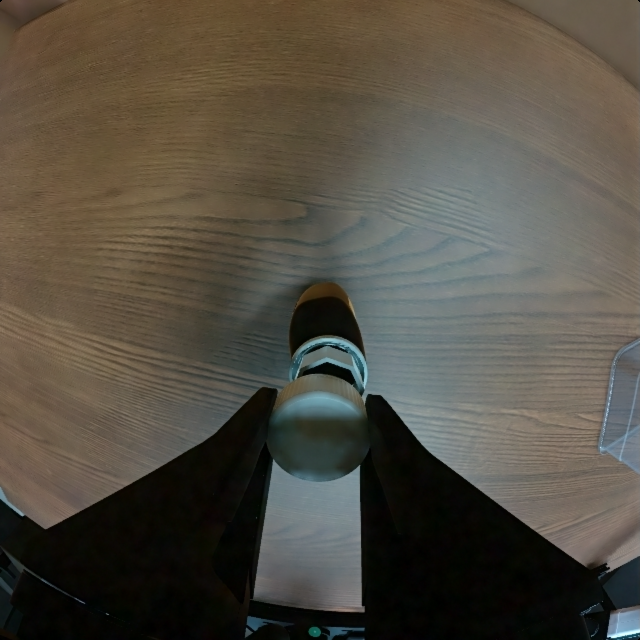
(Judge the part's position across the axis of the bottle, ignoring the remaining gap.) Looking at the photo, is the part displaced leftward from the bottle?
Yes
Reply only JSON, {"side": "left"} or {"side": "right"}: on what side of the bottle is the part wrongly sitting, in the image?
{"side": "left"}
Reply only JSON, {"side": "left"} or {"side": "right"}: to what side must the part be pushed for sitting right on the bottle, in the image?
{"side": "right"}
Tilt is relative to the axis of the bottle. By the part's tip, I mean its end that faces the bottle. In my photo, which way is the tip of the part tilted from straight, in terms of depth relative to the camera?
Away from the camera
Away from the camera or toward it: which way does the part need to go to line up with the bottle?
toward
